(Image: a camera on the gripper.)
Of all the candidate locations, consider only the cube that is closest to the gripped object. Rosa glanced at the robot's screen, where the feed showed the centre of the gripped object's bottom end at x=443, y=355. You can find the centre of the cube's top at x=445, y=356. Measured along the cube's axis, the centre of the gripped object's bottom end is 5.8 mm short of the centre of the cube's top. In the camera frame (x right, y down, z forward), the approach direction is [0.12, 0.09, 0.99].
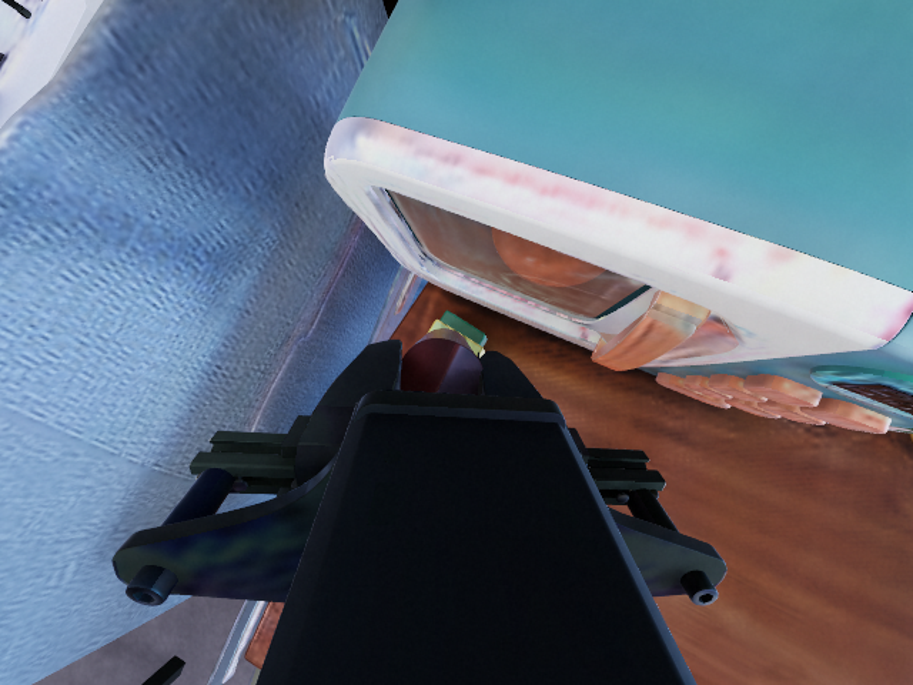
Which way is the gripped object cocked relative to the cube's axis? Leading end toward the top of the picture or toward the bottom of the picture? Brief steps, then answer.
Leading end at x=443, y=355
50 mm back along its center line: x=441, y=371
If it were straight, that would be at x=421, y=347
The difference has a component of 24.7 px toward the bottom of the picture
At about 2.8 px/mm, that's 24.7 / 2.8 = 8.8 mm
Its rear end leans asin(8.8 / 50) = 10° that way, so its leading end points toward the top of the picture
Answer: up

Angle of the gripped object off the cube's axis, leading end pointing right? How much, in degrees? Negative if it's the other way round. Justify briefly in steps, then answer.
Leading end at x=443, y=355
50 mm back along its center line: x=441, y=371
If it were straight, that would be at x=421, y=347
The difference has a component of 19.4 px right
At about 2.76 px/mm, that's 19.4 / 2.76 = 7.0 mm
Its rear end leans asin(7.0 / 50) = 8° that way, so its leading end points left
Answer: -8

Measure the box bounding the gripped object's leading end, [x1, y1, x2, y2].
[416, 328, 470, 381]

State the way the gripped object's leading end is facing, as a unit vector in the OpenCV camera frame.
[-0.02, -0.08, 1.00]

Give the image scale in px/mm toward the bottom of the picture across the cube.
1.9

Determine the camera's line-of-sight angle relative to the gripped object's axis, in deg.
7 deg

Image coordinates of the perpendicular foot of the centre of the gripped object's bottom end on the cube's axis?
x=443, y=355
